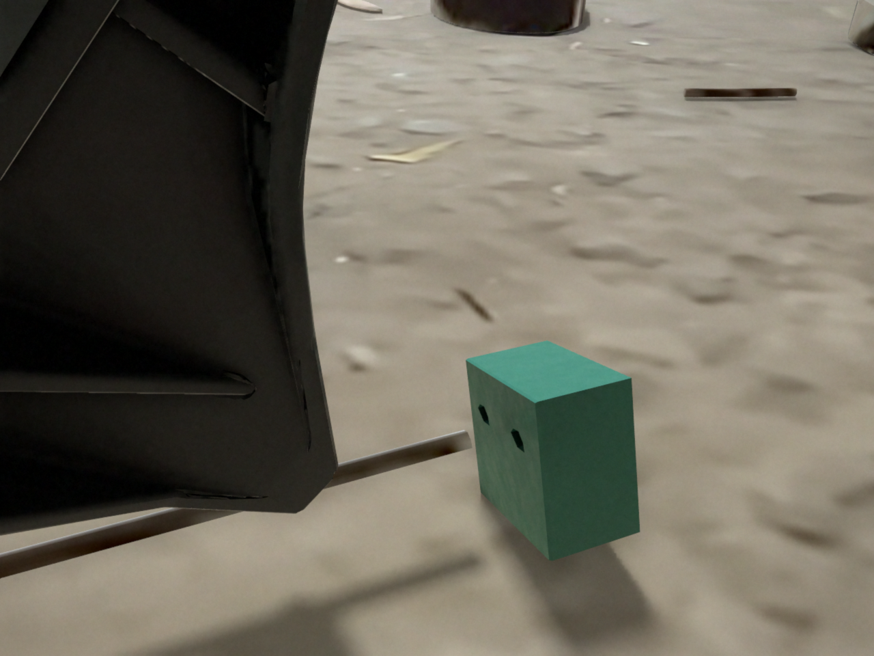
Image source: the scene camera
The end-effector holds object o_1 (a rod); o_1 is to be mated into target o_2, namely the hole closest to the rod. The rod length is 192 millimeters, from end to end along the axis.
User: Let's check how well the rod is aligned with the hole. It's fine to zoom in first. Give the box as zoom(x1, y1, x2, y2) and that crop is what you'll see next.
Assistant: zoom(310, 280, 590, 560)
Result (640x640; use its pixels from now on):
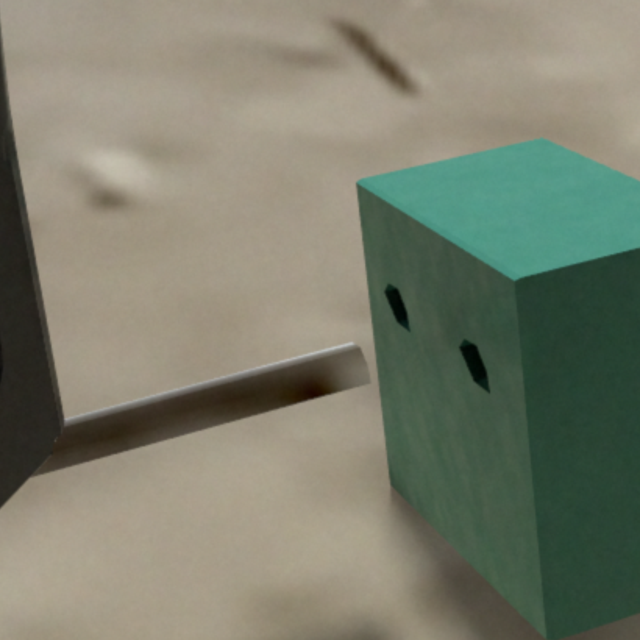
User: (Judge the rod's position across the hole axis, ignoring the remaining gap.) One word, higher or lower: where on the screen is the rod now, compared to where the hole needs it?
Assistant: lower
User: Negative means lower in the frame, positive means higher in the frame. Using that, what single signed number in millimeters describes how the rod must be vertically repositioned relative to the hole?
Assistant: +4 mm
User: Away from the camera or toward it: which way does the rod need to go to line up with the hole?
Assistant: away
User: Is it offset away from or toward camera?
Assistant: Toward
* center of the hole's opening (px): (396, 304)
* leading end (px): (361, 362)
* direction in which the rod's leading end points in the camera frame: [0.93, -0.20, 0.30]
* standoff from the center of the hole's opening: 6 mm
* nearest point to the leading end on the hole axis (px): (339, 318)
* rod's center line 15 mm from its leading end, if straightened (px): (196, 405)
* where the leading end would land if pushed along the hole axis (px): (419, 347)
